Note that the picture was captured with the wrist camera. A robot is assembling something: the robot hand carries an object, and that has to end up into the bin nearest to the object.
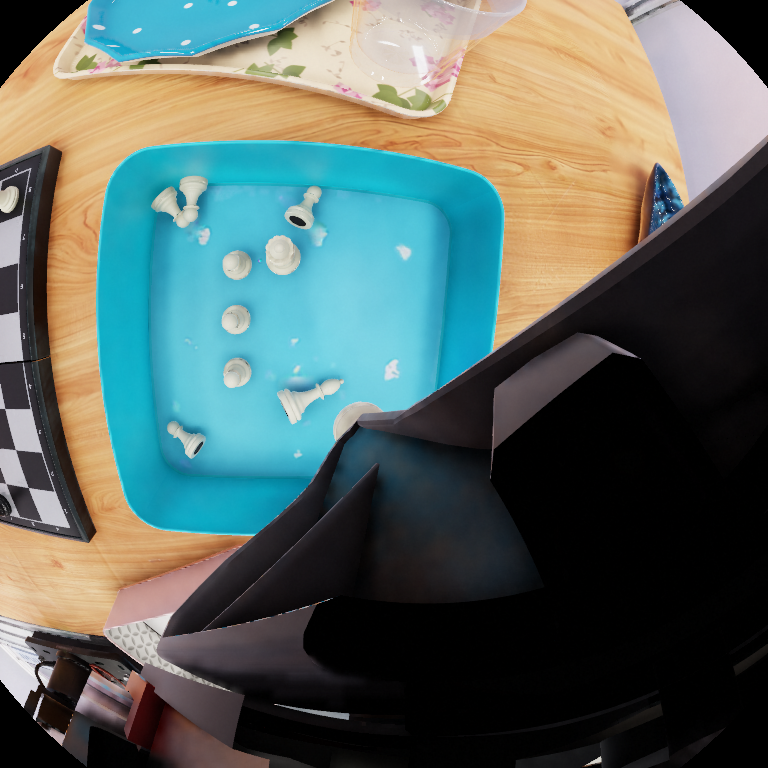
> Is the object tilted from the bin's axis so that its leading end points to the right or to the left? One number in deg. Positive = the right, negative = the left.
-4

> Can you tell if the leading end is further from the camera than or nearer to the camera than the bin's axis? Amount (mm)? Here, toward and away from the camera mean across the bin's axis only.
Further, 27.6 mm

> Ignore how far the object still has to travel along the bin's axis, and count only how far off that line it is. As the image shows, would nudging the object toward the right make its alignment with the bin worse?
Yes

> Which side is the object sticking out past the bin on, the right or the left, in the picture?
right
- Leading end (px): (360, 428)
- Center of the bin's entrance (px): (293, 356)
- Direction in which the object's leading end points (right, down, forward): [-0.29, -0.15, 0.95]
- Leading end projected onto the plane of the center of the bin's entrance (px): (350, 407)
